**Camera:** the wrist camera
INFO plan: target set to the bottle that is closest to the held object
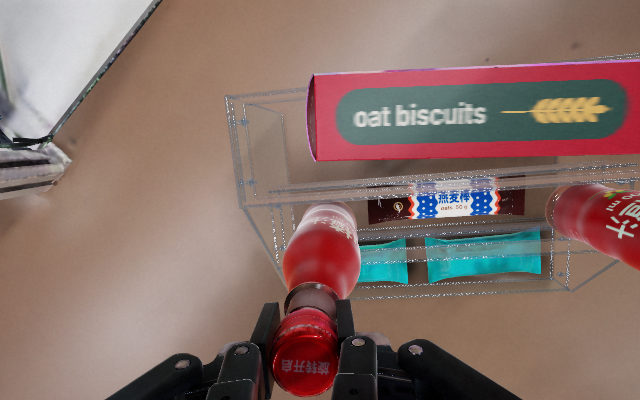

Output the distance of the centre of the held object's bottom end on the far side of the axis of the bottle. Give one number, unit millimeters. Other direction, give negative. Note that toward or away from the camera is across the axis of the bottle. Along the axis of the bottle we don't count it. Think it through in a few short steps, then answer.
Leading end at (307, 339), bottle at (308, 330)
Gap along the axis ≈ 4.4 mm
Pushed straight on, it lands at (308, 333)
Its miss has a component of 3.5 px further from the camera
Scale that way ≈ 2.03 px/mm
Offset = 3.5 / 2.03 = 1.7 mm
=> 1.7
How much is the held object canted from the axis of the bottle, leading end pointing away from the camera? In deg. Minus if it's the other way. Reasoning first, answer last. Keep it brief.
Leading end at (307, 339)
10 mm back along its center line: (306, 352)
If it were straight, that would be at (304, 354)
The difference has a component of 2.0 px nearer to the camera
At about 2.21 px/mm, that's 2.0 / 2.21 = 0.9 mm
Its rear end leans asin(0.9 / 10) = 5° that way, so its leading end points further from the camera
=> 5
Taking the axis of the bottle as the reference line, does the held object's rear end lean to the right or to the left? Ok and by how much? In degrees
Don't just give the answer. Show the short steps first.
Leading end at (307, 339)
10 mm back along its center line: (306, 352)
If it were straight, that would be at (304, 354)
The difference has a component of 1.7 px to the right
At about 2.5 px/mm, that's 1.7 / 2.5 = 0.7 mm
Its rear end leans asin(0.7 / 10) = 4° that way, so its leading end points to the left
=> 4° right
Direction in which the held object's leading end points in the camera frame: [0.00, -0.11, 0.99]
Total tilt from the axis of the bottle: 7°
